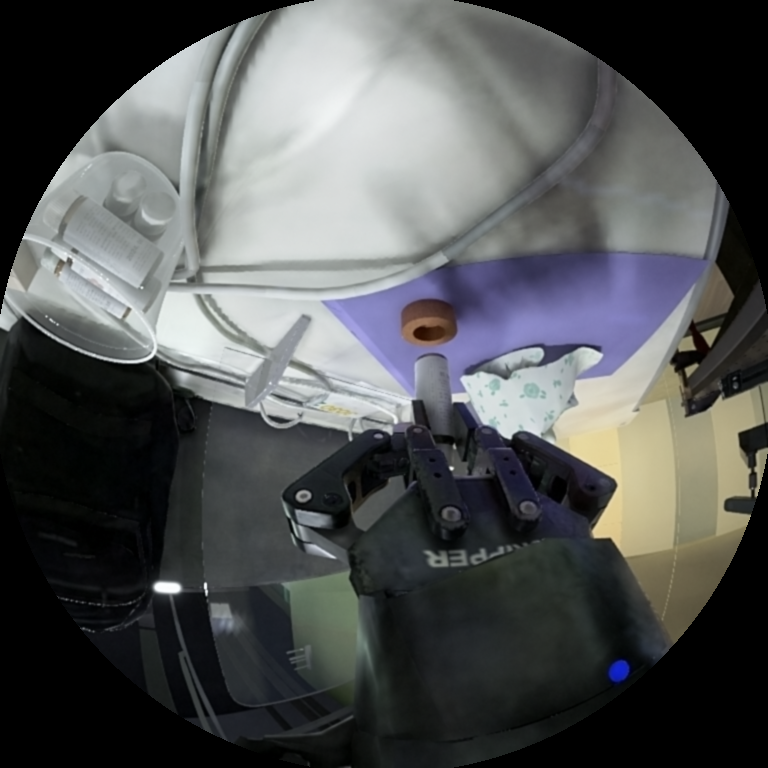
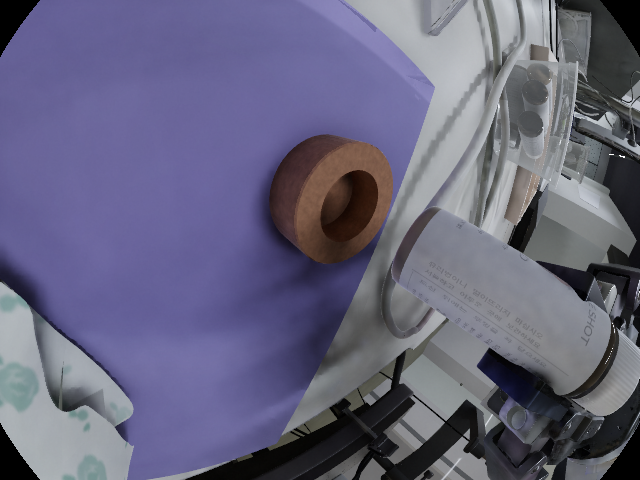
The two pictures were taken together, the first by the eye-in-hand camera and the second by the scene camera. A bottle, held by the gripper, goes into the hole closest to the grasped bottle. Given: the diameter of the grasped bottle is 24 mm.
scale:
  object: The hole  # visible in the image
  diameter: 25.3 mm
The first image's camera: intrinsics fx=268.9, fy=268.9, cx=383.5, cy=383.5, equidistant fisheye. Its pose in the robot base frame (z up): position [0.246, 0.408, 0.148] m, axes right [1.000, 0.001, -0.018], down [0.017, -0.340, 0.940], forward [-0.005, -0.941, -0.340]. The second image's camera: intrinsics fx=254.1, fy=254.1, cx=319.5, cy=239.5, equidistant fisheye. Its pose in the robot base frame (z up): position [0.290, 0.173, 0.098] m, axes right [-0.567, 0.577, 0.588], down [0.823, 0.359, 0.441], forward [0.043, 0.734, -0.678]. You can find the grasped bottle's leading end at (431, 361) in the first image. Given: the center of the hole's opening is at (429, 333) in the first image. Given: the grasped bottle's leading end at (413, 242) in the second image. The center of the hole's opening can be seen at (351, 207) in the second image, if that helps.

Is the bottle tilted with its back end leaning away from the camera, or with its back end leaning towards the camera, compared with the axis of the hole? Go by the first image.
Towards

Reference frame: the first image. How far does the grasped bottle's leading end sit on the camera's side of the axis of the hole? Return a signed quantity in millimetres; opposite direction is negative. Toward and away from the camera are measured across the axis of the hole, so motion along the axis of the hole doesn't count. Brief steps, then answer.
The first image: leading end at (431, 361), hole at (429, 333)
The second image: leading end at (413, 242), hole at (351, 207)
Let g be the gap along the axis, d the offset away from the first image's camera, and s the offset to the right in the first image
s ≈ 0.2 mm
In the first image it looks 19.7 mm out along the axis: 0.86 g + 0.51 d = 19.7
In the second image it looks 19.6 mm out along the axis: 0.76 g - 0.65 d + 0.01 s = 19.6
Solving: g = 24.1 mm, d = -2.0 mm
Answer: 2.0
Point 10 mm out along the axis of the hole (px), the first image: (430, 345)
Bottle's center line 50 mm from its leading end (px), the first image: (435, 428)
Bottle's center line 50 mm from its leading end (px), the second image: (561, 338)
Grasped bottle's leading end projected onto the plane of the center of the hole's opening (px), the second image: (355, 209)
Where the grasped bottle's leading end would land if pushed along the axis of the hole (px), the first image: (429, 331)

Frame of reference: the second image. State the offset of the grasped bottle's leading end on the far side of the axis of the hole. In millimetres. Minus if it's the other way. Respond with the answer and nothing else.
2.0

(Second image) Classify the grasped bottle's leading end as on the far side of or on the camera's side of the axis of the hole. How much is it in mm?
Far side, 2.0 mm
